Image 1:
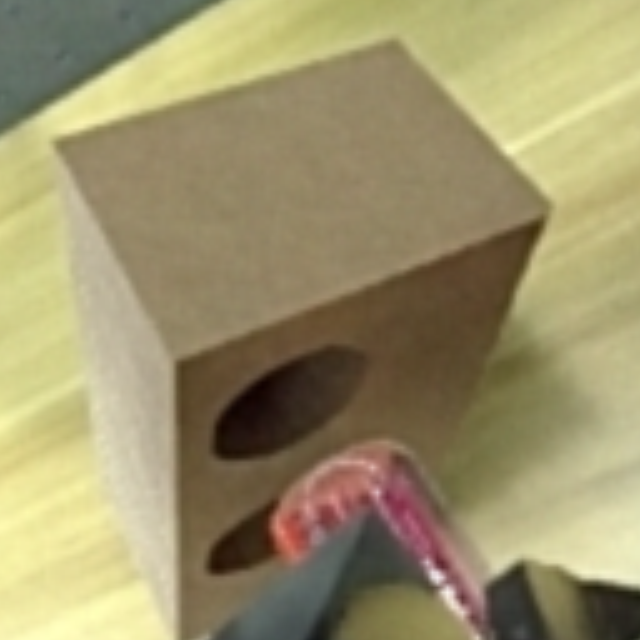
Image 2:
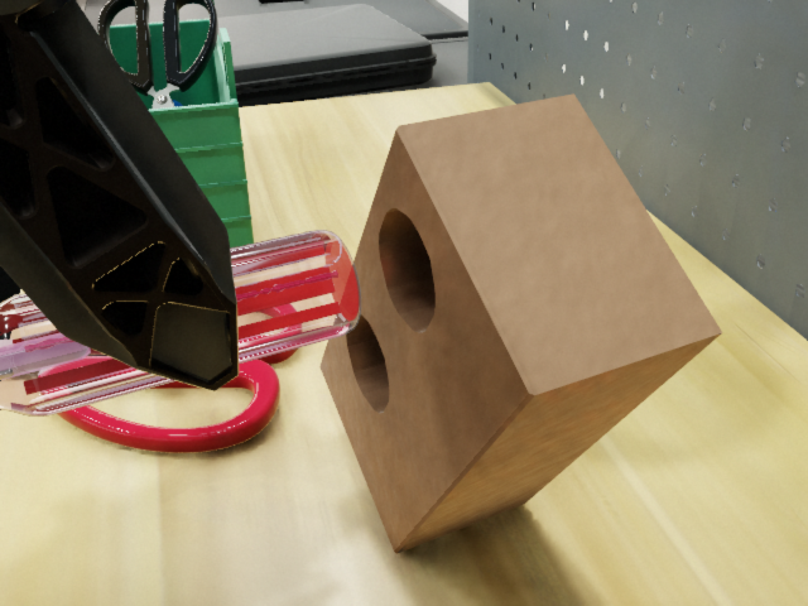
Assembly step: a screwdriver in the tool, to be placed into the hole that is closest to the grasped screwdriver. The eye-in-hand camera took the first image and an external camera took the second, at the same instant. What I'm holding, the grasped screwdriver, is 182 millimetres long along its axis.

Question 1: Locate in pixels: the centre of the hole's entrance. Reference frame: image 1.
(292, 405)
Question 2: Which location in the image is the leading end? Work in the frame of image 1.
(334, 481)
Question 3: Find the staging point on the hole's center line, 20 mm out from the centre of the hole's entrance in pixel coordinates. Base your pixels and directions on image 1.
(362, 520)
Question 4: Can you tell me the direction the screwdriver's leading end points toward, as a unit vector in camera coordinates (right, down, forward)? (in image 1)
[-0.47, -0.69, 0.56]
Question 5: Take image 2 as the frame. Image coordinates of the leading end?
(345, 278)
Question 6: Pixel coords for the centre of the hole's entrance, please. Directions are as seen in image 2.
(405, 271)
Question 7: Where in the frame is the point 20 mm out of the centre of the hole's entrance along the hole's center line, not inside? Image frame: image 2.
(317, 293)
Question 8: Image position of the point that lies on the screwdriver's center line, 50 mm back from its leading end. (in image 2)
(93, 341)
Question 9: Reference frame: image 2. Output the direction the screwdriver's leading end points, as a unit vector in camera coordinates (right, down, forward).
[0.89, -0.24, 0.38]
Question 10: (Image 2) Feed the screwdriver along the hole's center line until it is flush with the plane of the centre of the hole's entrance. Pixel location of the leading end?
(405, 263)
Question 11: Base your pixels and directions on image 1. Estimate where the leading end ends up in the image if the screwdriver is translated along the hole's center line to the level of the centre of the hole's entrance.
(286, 403)
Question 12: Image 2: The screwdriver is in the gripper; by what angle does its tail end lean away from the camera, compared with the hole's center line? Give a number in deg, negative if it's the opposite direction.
0
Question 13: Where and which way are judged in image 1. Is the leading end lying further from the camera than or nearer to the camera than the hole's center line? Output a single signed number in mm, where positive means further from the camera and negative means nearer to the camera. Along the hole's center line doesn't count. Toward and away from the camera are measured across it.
-1.7
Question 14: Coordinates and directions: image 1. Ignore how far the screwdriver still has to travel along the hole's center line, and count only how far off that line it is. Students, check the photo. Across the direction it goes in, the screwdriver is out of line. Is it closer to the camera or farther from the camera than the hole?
Closer
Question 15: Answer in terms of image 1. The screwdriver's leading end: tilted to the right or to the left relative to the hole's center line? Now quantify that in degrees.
0°
